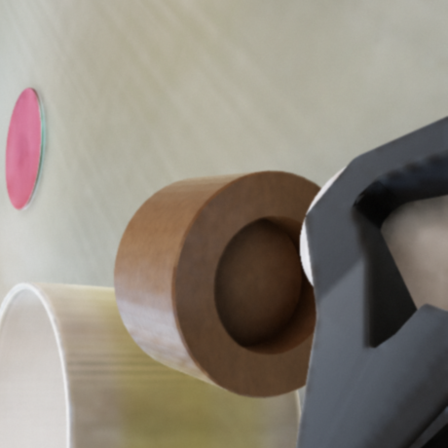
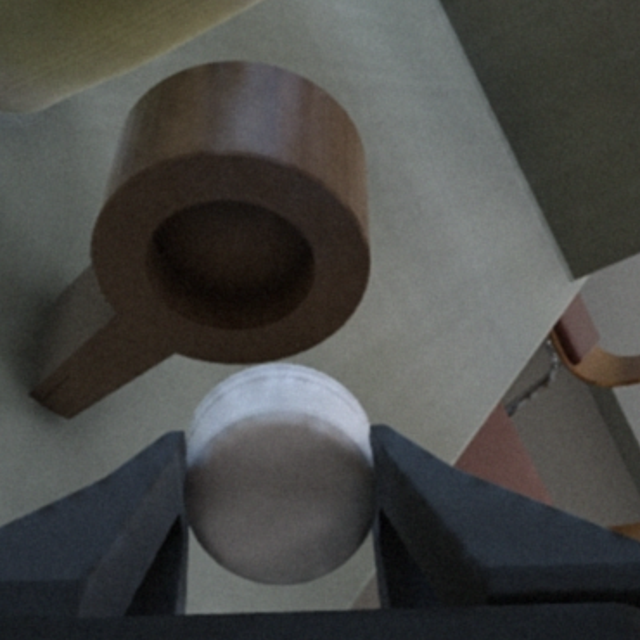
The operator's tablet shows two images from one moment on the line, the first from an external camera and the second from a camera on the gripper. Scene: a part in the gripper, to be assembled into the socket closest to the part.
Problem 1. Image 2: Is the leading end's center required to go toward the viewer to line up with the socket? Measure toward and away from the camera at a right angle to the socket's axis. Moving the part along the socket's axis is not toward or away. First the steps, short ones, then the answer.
Image 2: leading end at x=279, y=452, socket at x=229, y=268
Image 1: leading end at x=385, y=234, socket at x=274, y=285
Let g be the gap along the axis, d the offset away from image 2's camera, and s the offset to the right in image 2
s ≈ 11.3 mm
In image 2 it looks 29.5 mm out along the axis: 0.65 g + 0.76 d - 0.03 s = 29.5
In image 1 it looks -12.1 mm across the axis (down is positive): -0.84 d - 0.54 s = -12.1
Solving: g = 37.6 mm, d = 7.1 mm
So: Yes
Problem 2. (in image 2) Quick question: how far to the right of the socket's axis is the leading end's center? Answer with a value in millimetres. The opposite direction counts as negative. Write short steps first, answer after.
Leading end at x=279, y=452, socket at x=229, y=268
Gap along the axis ≈ 37.2 mm
Pushed straight in, it lands at x=286, y=301
Its miss has a component of 59.3 px to the right
Scale that way ≈ 5.26 px/mm
Offset = 59.3 / 5.26 = 11.3 mm
So: 11.3
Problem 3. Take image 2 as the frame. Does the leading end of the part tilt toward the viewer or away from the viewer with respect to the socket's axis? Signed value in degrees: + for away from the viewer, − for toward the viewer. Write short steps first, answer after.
If it were straight, the part would be seen about 50° from end-on
It's seen about 25° from end-on
Its back end leans 50 - 25 = 25° toward the viewer, so its leading end points away from the viewer
So: 25
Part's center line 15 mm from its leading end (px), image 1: x=426, y=265
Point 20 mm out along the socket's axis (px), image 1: x=334, y=294
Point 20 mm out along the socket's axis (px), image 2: x=221, y=343
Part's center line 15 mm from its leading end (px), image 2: x=281, y=494
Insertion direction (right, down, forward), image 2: [0.05, -0.64, 0.77]
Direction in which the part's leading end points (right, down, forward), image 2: [0.00, -0.24, 0.97]
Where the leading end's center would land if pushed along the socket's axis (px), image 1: x=261, y=229
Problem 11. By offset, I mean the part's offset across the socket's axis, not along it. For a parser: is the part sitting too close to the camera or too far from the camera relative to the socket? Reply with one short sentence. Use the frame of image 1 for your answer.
It is too close to the camera.
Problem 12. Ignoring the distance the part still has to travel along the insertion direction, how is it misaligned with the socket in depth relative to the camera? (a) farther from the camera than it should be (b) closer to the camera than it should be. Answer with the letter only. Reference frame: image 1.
b
